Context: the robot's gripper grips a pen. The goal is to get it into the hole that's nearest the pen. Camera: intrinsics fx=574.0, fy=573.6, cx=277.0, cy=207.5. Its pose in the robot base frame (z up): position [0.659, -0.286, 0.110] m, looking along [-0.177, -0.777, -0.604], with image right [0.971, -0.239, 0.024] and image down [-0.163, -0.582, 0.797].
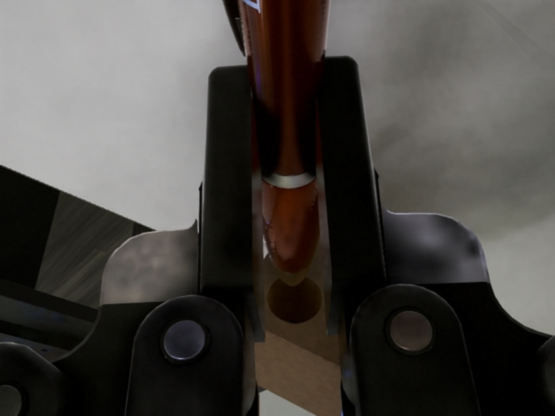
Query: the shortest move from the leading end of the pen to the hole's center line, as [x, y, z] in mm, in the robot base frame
[0.4, -0.1, 3.9]
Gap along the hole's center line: 2.7 mm

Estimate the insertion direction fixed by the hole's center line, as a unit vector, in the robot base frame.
[-0.22, -0.97, 0.00]
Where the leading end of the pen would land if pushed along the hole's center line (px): (292, 284)

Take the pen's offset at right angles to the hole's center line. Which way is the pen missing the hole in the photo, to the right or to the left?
It's missing it to the left.

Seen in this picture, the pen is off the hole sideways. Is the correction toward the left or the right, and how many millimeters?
Toward the right, 0.6 mm
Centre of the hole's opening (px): (294, 298)
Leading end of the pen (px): (292, 279)

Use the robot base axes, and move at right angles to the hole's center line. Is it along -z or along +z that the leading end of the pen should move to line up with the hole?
+z
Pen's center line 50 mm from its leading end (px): (288, 170)

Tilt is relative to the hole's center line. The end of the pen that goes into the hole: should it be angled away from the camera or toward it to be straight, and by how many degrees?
Toward the camera, 7°

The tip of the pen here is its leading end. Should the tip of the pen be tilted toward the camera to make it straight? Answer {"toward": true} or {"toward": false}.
{"toward": true}
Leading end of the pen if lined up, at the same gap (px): (294, 293)

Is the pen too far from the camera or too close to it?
Too far from the camera, by 3.9 mm.

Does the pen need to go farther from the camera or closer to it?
Closer to the camera, by 3.9 mm.

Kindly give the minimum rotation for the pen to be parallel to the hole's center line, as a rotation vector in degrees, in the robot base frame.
[-6, 1, -1]
